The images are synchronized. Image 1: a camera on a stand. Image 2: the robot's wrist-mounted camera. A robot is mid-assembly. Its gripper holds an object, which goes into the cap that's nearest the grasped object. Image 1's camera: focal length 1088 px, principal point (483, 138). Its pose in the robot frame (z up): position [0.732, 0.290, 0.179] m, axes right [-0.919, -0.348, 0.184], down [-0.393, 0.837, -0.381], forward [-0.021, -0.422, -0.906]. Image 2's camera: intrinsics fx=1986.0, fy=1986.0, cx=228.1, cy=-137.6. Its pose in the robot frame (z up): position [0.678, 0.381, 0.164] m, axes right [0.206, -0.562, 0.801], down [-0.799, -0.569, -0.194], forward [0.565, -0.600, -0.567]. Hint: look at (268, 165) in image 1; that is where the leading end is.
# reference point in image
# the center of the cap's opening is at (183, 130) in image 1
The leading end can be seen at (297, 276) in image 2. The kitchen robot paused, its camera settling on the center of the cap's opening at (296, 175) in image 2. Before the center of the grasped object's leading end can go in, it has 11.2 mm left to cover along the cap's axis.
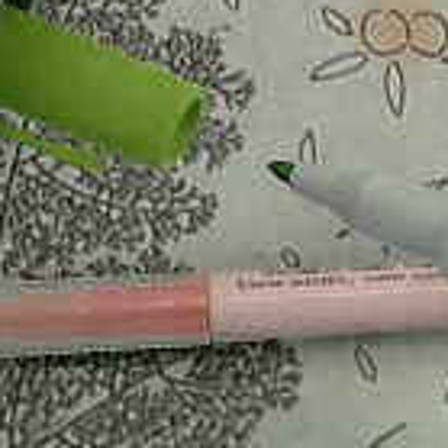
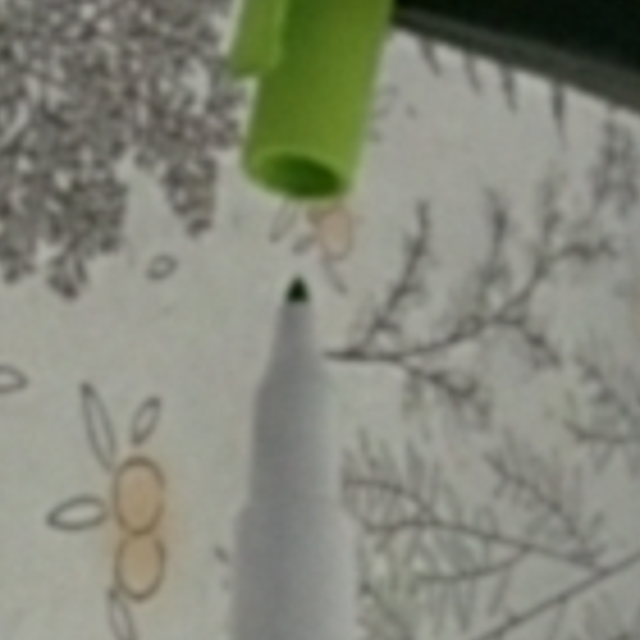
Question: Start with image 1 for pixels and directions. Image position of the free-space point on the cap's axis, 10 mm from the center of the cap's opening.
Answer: (262, 164)
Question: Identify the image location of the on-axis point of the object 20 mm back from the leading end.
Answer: (427, 224)
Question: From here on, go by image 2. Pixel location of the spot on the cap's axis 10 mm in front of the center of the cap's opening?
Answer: (276, 272)
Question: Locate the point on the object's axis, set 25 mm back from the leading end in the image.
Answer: (293, 540)
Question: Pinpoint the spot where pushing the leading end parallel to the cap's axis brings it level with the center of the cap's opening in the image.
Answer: (320, 166)
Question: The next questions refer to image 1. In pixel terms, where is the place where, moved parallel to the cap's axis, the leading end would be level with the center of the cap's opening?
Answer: (177, 126)
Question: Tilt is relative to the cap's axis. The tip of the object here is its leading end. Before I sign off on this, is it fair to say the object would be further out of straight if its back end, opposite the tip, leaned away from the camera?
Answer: No
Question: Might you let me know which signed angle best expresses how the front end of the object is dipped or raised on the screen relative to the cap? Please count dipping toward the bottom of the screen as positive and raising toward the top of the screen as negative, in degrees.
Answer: +2°
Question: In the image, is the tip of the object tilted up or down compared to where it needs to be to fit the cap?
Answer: down
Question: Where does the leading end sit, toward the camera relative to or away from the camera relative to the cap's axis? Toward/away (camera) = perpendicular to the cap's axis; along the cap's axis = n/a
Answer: Toward
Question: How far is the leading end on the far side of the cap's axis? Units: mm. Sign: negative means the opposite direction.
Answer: -3.4
